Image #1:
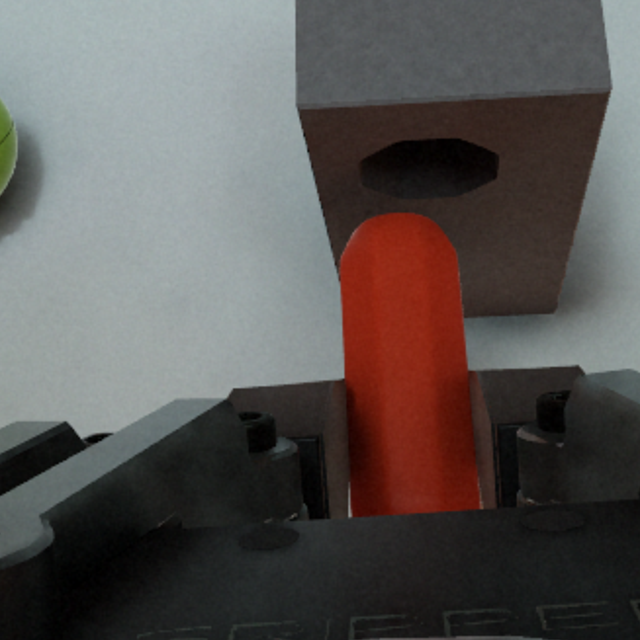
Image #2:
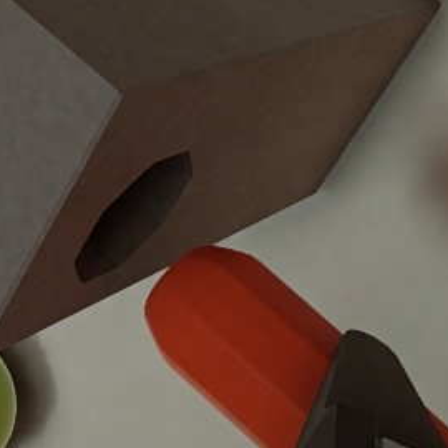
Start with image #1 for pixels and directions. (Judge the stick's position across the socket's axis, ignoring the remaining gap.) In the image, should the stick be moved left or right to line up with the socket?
Right
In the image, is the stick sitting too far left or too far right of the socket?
Left
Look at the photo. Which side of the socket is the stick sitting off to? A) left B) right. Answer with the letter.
A
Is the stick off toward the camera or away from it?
away
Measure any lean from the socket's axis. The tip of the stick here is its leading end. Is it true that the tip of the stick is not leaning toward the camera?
Yes
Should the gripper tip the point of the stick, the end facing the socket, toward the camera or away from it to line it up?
Toward the camera
